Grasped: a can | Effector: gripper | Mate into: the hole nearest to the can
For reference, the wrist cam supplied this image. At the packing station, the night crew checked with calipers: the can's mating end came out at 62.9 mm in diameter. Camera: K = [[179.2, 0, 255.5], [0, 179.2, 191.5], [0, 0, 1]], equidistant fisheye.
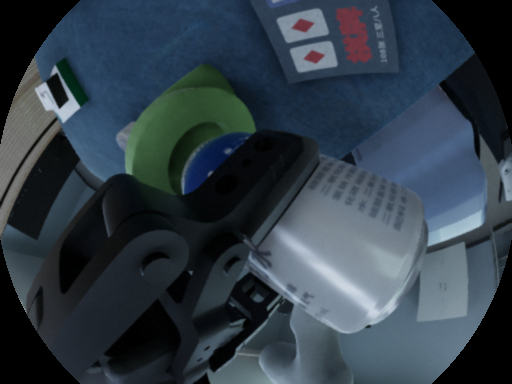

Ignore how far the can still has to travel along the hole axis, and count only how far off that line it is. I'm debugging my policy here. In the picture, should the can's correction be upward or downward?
Upward
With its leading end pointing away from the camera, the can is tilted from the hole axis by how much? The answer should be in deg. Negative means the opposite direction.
2
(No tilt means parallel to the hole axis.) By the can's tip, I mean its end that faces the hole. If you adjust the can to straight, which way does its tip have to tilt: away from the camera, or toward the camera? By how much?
Toward the camera, 2 degrees
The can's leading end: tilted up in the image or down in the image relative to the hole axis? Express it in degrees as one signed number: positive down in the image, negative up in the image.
1
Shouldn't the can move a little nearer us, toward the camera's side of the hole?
No
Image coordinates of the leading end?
(216, 175)
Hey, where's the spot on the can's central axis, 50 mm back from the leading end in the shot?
(277, 208)
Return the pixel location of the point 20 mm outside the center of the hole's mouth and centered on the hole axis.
(223, 172)
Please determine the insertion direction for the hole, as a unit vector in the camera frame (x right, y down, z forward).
[-0.75, -0.40, 0.53]
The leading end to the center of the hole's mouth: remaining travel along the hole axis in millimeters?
24.6 mm
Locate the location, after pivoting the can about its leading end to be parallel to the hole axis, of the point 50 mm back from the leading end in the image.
(277, 210)
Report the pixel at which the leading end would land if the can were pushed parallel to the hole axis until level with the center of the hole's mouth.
(197, 164)
